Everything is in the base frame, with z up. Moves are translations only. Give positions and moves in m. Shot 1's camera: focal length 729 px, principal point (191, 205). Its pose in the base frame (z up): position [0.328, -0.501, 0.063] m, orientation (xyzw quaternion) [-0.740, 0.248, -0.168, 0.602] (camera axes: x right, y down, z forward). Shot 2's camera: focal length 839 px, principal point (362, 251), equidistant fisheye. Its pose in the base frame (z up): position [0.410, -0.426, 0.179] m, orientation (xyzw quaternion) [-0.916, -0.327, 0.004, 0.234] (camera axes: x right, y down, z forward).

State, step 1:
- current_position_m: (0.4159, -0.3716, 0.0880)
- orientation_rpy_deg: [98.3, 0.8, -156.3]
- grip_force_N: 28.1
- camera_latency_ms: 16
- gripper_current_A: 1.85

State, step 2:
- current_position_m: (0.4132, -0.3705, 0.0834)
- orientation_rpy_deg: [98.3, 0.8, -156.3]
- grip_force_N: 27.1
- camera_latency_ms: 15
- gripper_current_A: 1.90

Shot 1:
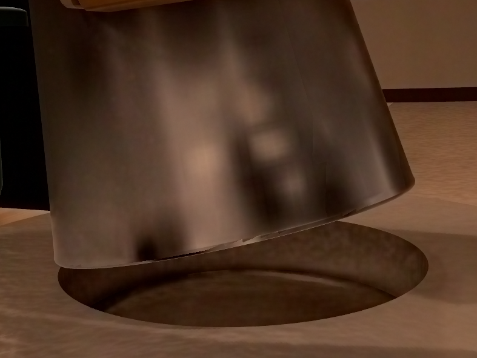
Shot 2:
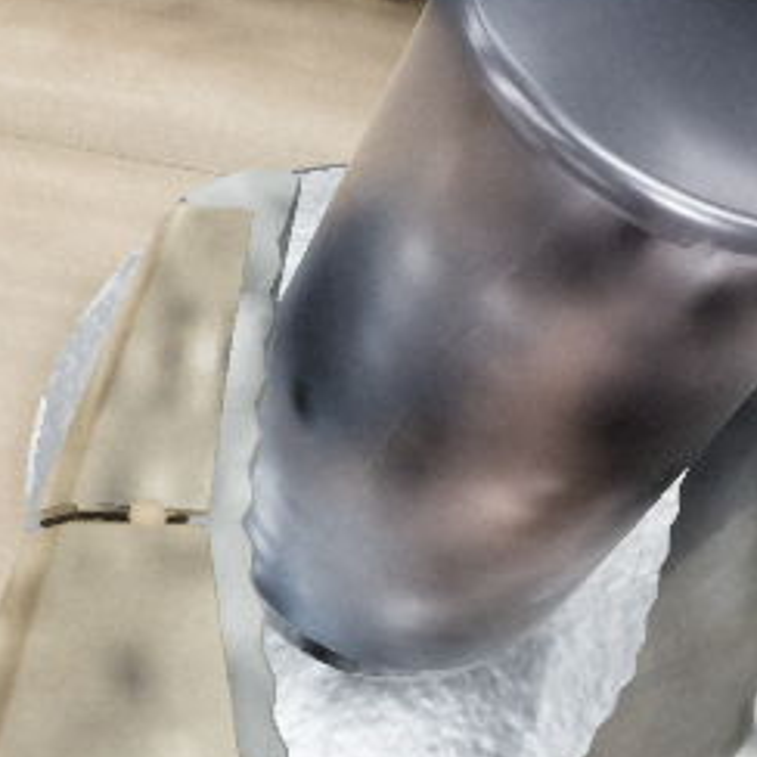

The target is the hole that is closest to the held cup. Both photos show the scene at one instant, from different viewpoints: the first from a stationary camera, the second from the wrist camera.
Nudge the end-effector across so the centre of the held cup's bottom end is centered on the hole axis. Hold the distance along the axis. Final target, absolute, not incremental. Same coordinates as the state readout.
(0.4143, -0.3710, 0.0834)

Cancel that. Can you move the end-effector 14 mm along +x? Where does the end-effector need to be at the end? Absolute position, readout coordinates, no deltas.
(0.4272, -0.3705, 0.0834)
